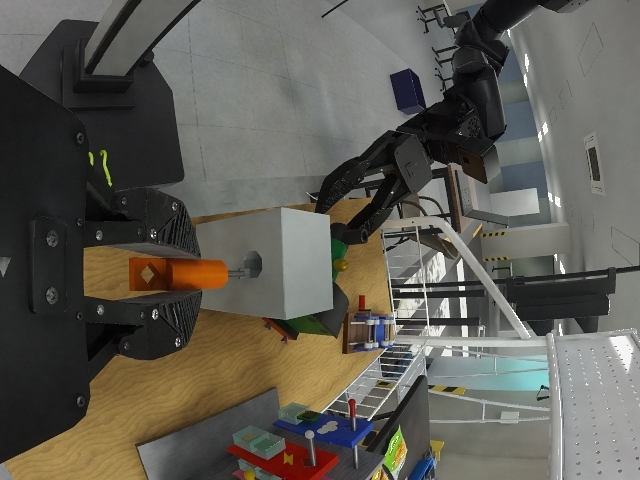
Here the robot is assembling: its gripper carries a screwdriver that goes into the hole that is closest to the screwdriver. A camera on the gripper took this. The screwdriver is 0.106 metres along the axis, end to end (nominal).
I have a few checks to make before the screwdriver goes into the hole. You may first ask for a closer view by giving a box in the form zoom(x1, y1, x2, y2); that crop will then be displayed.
zoom(140, 200, 290, 350)
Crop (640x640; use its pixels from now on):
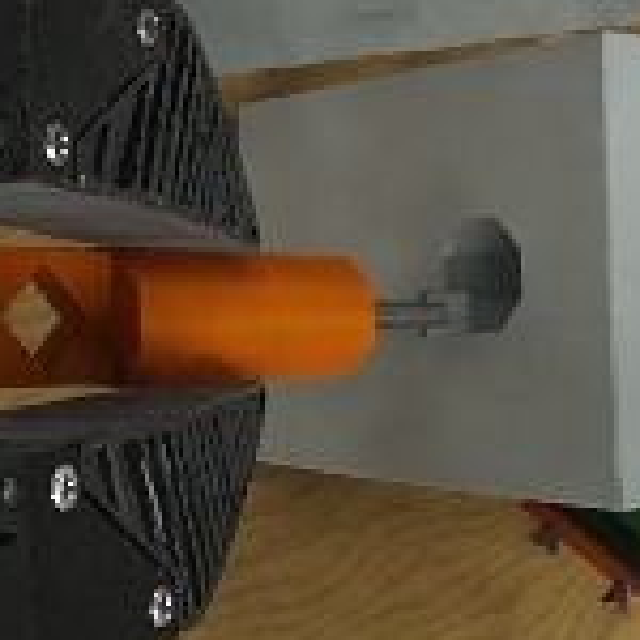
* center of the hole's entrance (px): (481, 274)
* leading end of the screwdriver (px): (468, 313)
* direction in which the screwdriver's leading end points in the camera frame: [0.43, 0.07, 0.90]
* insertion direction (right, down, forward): [0.59, 0.04, 0.81]
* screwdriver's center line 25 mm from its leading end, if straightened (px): (359, 318)
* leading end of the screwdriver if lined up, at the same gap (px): (474, 274)
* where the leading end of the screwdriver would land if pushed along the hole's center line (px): (475, 313)
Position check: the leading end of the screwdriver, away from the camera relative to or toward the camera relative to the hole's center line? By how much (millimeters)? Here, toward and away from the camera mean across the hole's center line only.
2 mm away
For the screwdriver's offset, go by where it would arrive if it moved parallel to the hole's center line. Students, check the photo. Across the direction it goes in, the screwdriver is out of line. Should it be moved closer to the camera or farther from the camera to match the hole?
Closer
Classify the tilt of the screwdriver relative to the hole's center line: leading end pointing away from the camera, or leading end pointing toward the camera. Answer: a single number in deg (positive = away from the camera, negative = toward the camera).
+11
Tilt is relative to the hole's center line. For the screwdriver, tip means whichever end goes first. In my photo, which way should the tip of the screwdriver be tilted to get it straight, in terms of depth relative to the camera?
Toward the camera
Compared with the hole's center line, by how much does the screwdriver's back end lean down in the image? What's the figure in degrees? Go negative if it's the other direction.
-1
